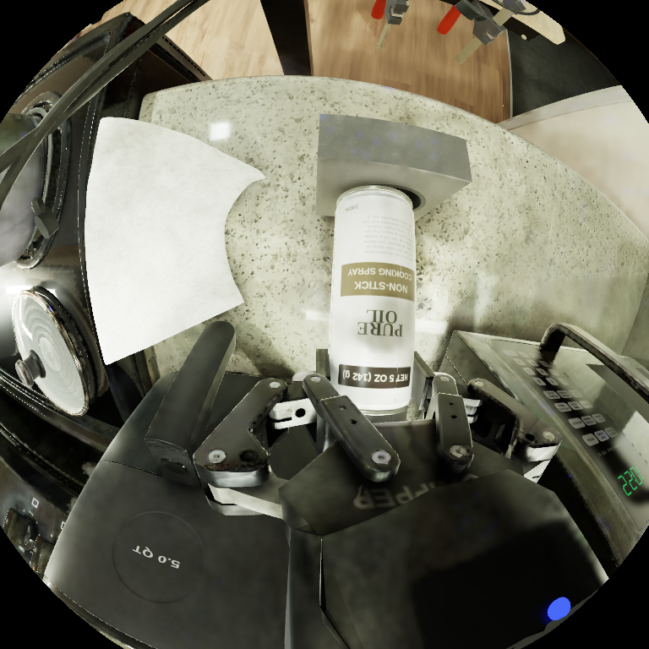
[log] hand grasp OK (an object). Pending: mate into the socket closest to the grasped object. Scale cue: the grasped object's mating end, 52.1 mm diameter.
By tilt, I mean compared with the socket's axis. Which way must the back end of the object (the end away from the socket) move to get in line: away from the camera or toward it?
Away from the camera

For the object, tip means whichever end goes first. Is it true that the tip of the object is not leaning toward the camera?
Yes

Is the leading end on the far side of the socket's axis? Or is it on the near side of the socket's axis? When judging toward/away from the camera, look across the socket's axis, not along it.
Near side

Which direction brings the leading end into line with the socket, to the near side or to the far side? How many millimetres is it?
Far side, 6.7 mm

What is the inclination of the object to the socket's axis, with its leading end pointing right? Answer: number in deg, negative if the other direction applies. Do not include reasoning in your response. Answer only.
-0.6
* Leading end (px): (374, 205)
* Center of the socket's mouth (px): (383, 201)
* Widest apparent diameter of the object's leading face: 76 px
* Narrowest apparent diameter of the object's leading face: 37 px
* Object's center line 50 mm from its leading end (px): (374, 276)
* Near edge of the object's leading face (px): (373, 184)
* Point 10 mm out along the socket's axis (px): (383, 214)
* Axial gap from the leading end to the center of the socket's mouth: 5.6 mm
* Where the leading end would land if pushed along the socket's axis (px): (374, 197)
